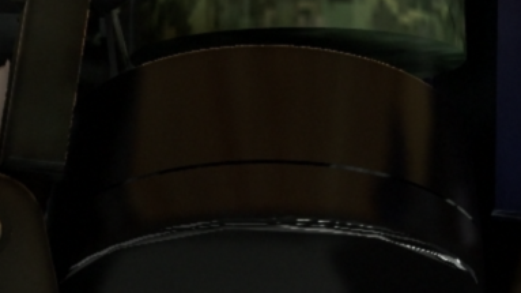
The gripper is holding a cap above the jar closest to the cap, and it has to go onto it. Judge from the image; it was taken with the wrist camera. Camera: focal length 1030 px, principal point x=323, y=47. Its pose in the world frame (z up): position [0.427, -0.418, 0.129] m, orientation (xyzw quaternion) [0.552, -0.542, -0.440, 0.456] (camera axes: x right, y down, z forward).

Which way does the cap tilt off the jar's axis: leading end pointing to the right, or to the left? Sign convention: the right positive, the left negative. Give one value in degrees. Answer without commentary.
0

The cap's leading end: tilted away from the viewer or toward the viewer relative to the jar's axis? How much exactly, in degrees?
23° away

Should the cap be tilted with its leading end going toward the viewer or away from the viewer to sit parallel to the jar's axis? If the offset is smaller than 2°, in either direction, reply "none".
Toward

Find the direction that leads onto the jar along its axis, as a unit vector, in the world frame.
[0.00, 0.00, -1.00]

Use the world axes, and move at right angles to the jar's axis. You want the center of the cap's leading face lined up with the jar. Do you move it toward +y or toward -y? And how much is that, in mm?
4.1 mm -y

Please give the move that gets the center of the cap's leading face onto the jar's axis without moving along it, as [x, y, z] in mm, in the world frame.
[0.6, -4.1, 0.0]

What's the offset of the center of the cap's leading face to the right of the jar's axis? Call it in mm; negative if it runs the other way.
-4.1

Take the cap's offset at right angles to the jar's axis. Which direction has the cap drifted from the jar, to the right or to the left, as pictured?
It has drifted to the left.

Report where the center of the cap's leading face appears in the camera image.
x=265, y=158

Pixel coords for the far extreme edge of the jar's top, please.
x=296, y=89

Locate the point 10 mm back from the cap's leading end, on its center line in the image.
x=265, y=234

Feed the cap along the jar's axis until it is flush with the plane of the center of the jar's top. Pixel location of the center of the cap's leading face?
x=266, y=64

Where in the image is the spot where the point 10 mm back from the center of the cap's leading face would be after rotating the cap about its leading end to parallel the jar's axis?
x=265, y=241

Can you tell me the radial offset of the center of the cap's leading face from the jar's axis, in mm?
4.1
